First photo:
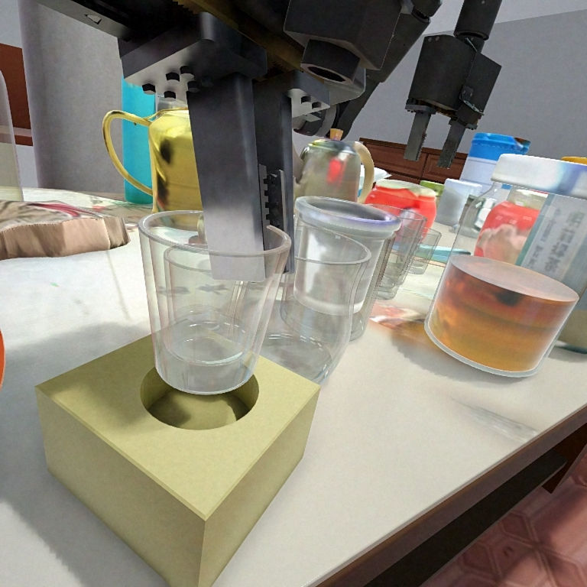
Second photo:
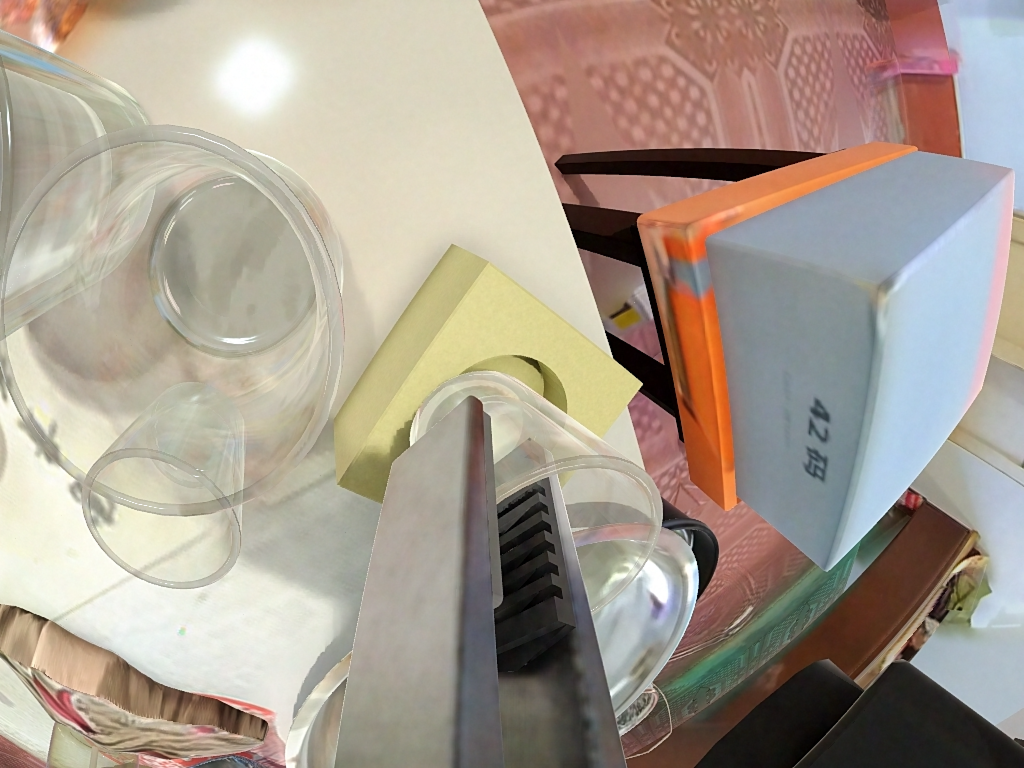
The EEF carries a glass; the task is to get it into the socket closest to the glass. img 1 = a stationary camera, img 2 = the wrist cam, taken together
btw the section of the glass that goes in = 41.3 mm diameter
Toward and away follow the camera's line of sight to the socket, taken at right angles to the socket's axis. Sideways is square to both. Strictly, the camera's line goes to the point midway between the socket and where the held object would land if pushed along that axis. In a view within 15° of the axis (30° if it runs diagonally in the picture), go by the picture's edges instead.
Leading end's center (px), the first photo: (207, 363)
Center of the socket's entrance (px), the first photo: (202, 385)
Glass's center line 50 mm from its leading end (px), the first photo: (217, 241)
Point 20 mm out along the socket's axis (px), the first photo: (206, 340)
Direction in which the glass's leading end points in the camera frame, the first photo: [-0.17, 0.90, 0.40]
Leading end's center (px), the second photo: (475, 431)
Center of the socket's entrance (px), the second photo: (502, 423)
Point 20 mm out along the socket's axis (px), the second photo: (527, 458)
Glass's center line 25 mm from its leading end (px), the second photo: (505, 481)
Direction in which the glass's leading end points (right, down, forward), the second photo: [-0.35, -0.39, 0.85]
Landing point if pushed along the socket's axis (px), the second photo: (472, 425)
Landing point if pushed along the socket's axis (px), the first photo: (206, 370)

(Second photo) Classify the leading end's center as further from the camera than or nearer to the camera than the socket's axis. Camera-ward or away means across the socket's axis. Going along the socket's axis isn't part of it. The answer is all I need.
Nearer

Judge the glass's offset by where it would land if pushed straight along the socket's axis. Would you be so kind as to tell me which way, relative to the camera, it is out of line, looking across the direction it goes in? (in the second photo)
Toward the camera

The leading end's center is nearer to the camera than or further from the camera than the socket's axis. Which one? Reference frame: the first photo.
Further
